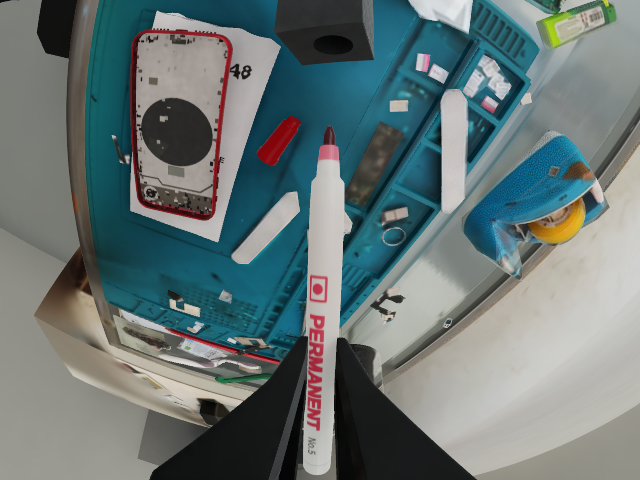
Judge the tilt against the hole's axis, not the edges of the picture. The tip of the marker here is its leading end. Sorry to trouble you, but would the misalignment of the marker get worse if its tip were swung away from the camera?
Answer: Yes
